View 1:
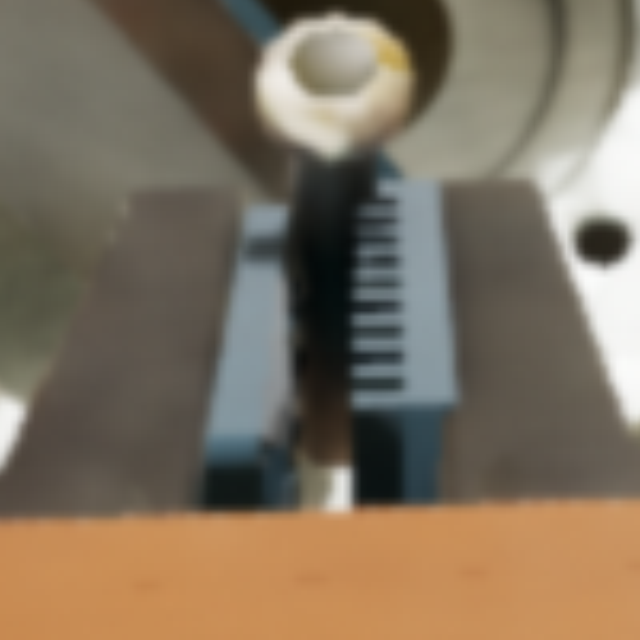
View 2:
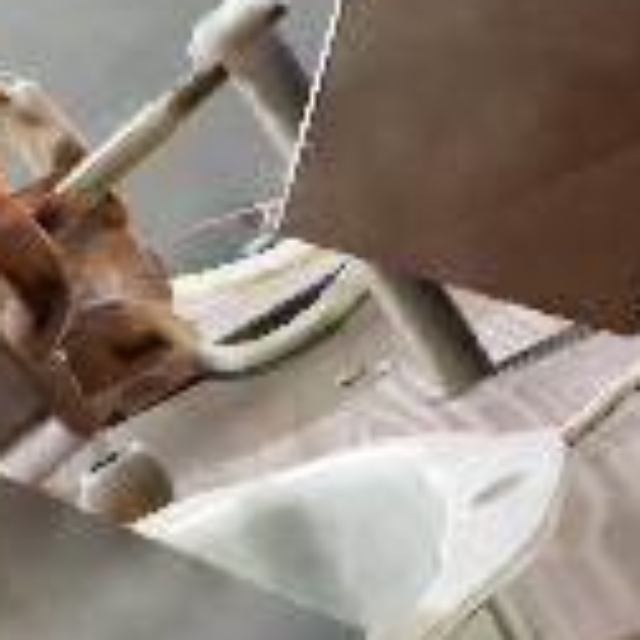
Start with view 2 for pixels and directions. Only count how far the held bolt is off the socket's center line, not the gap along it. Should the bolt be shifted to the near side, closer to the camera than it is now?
Yes
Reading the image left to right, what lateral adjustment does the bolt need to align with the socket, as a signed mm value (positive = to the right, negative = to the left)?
-1.9 mm
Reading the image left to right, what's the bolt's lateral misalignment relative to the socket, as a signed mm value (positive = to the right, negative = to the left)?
+1.9 mm
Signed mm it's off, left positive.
-1.9 mm
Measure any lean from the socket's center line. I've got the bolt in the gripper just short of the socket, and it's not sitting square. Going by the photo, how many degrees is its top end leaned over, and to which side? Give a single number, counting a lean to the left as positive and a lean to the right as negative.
3°
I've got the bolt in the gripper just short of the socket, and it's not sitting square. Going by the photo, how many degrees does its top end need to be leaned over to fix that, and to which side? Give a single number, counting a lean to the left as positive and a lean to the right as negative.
-3°
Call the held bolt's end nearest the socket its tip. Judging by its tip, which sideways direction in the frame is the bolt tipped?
Right
